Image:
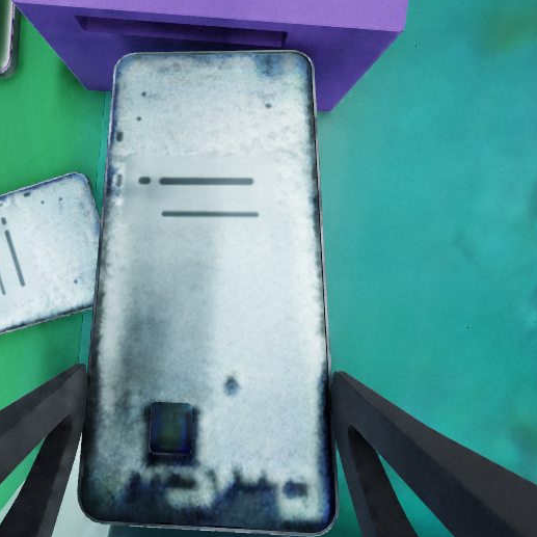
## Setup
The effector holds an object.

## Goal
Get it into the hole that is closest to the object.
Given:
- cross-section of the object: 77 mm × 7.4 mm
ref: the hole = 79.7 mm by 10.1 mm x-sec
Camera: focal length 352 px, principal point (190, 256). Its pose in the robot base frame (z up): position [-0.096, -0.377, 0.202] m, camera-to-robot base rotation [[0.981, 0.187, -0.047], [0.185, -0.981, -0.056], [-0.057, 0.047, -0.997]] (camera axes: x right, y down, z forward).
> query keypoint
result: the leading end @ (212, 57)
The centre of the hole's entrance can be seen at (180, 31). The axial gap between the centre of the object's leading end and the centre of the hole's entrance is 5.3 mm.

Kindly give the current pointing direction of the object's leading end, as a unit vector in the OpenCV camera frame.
[0.03, -0.98, 0.22]
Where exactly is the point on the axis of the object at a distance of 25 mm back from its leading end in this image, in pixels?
(211, 113)
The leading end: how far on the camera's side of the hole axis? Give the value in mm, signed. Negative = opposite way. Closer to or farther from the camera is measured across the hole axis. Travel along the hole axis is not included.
-5
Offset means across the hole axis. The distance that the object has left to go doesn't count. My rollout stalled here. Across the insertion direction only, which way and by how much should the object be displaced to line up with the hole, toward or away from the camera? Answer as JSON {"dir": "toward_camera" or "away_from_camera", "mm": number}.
{"dir": "toward_camera", "mm": 5}
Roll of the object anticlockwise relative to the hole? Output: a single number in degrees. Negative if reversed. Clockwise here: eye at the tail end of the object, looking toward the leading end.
0
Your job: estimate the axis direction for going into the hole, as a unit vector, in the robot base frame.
[-0.07, 1.00, 0.00]
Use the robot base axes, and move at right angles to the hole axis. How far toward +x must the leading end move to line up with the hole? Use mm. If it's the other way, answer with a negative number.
-13
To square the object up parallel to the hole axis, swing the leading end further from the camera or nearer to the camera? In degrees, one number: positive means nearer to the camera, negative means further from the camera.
16
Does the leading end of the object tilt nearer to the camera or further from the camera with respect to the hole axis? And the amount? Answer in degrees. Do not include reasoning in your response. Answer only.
16 deg further
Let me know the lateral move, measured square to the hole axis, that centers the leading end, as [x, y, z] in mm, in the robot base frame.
[-12.9, -0.9, 6.4]
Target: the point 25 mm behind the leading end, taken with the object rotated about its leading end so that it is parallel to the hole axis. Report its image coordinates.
(205, 121)
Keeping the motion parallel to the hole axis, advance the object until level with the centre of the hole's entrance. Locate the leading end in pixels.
(214, 43)
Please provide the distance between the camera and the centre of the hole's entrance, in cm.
15.9 cm
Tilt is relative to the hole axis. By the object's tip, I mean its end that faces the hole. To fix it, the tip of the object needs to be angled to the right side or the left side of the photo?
It needs to be angled to the right side.
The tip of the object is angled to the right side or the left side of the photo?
It is angled to the left side.
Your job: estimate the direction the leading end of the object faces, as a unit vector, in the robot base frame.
[-0.17, 0.95, -0.26]
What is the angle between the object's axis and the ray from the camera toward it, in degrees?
48
